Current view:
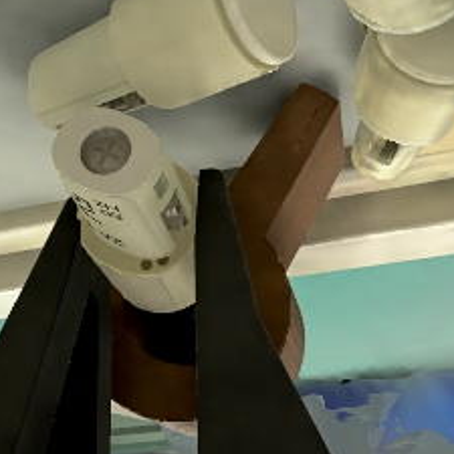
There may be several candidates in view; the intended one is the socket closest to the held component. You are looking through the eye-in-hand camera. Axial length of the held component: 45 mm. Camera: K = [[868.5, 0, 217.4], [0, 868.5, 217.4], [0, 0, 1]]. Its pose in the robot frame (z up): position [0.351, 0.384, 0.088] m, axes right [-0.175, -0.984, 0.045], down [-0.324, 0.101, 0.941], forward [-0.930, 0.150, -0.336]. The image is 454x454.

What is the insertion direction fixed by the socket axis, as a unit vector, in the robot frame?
[-1.00, 0.00, 0.00]
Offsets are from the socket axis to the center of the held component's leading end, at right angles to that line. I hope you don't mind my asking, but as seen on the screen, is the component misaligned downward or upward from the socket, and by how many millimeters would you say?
Upward, 5.8 mm
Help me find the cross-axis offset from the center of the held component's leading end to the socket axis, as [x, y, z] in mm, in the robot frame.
[0.0, 0.1, 5.8]
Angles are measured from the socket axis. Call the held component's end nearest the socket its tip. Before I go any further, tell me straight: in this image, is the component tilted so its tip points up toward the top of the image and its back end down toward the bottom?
No
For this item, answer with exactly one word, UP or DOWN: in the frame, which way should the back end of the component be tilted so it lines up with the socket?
DOWN
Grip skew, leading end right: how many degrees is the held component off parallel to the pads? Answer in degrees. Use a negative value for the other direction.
0
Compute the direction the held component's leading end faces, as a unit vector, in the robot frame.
[-1.00, 0.07, 0.03]
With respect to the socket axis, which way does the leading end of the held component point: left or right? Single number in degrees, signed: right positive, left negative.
-4
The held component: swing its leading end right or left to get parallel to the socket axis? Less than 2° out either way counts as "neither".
Right
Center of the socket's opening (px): [179, 307]
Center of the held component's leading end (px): [165, 261]
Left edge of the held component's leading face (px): [112, 262]
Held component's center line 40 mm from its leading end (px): [114, 166]
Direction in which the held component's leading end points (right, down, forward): [0.11, 0.36, 0.93]
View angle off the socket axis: 18°
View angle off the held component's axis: 21°
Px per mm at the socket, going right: 5.3
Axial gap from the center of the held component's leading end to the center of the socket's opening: 10.7 mm
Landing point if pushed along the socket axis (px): [178, 277]
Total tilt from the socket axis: 4°
